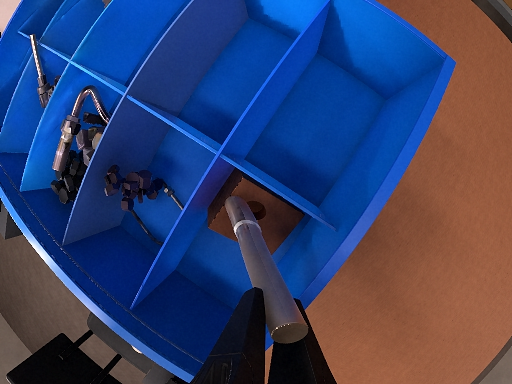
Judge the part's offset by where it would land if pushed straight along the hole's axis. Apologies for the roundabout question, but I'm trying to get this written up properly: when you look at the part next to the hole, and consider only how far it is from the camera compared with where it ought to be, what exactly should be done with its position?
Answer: Move it farther from the camera
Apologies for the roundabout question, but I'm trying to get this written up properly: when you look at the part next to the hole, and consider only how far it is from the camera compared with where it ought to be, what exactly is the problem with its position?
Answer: It's too close to the camera
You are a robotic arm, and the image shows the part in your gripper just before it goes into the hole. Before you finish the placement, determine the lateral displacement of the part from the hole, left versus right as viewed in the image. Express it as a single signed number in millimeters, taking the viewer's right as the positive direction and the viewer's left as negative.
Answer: -13.8 mm
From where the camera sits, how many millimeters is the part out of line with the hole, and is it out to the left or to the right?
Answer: 13.8 mm, to the left
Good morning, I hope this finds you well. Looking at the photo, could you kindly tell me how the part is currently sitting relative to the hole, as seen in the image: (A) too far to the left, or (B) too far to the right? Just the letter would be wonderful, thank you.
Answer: A
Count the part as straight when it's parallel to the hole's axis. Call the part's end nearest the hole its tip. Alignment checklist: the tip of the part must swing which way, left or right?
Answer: right
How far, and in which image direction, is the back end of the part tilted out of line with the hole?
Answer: 4° to the right
